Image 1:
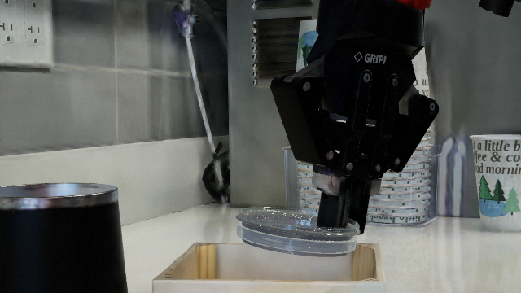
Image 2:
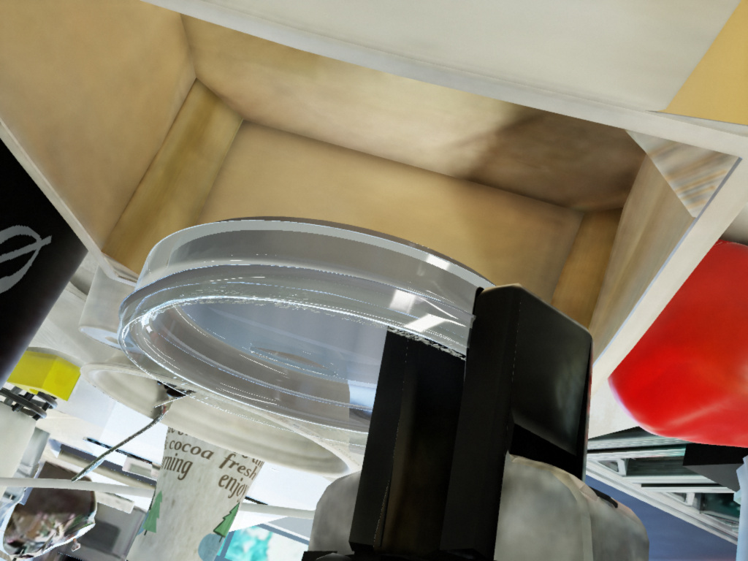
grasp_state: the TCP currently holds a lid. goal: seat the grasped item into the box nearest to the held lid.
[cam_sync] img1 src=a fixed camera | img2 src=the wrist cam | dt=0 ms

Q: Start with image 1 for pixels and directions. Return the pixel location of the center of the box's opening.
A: (277, 260)
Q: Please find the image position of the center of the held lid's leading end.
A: (295, 245)
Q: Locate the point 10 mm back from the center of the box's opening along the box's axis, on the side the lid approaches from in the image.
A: (277, 245)
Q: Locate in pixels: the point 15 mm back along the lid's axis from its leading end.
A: (298, 222)
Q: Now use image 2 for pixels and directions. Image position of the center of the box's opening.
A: (307, 238)
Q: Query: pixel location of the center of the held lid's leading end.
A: (345, 305)
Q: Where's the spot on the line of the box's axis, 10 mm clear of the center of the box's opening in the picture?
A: (289, 282)
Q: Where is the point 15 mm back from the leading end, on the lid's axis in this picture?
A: (328, 378)
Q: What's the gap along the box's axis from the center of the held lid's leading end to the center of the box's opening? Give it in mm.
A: 10.4 mm
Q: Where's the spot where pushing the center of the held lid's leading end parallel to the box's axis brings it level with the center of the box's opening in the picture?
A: (362, 258)
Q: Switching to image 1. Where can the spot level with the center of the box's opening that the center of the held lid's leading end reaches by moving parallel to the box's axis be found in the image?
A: (295, 261)
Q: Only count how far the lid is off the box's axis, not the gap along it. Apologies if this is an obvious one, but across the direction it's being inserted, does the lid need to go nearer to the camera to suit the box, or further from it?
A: further
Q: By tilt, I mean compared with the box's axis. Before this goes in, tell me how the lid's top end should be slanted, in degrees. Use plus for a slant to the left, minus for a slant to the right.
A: +7°
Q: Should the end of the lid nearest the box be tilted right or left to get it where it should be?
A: right
